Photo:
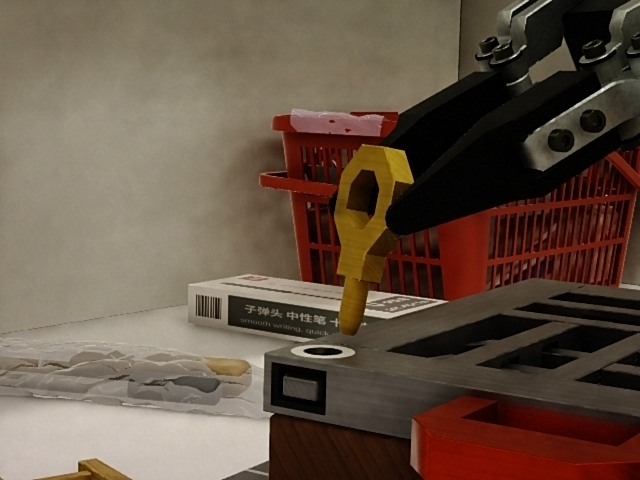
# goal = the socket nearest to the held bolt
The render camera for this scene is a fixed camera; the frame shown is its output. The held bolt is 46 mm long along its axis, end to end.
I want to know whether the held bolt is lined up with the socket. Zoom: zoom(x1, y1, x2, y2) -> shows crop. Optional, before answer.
zoom(230, 150, 440, 360)
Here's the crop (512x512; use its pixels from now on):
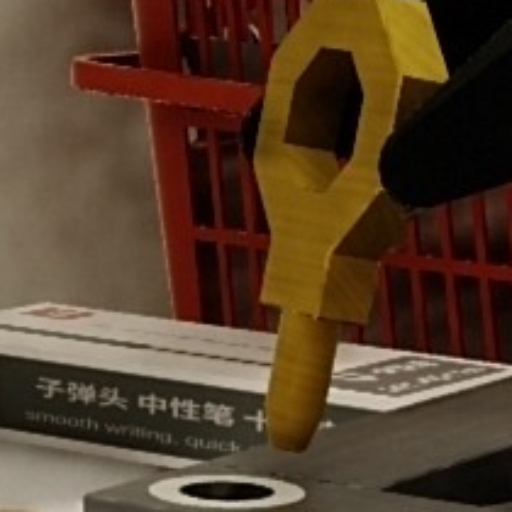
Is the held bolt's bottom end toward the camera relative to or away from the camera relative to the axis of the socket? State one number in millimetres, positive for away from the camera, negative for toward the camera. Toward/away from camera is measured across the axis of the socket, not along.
8
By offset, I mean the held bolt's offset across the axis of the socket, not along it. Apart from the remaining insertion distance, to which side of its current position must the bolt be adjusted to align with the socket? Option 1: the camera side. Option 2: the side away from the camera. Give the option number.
1
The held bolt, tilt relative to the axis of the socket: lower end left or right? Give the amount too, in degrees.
left, 9°
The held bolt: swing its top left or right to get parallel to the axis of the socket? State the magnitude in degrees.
left, 9°
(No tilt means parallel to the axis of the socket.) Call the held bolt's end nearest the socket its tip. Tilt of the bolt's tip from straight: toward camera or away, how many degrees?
Toward, 5°
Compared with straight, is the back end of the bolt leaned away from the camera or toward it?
Away from the camera
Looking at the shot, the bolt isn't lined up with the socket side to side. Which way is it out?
Right
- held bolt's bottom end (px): [286, 449]
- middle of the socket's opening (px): [226, 491]
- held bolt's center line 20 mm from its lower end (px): [325, 249]
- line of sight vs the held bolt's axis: 84°
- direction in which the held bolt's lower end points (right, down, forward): [-0.19, 0.98, 0.04]
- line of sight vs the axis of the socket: 78°
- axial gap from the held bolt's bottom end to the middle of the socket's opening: 3 mm
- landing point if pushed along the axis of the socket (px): [286, 476]
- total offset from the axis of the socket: 9 mm
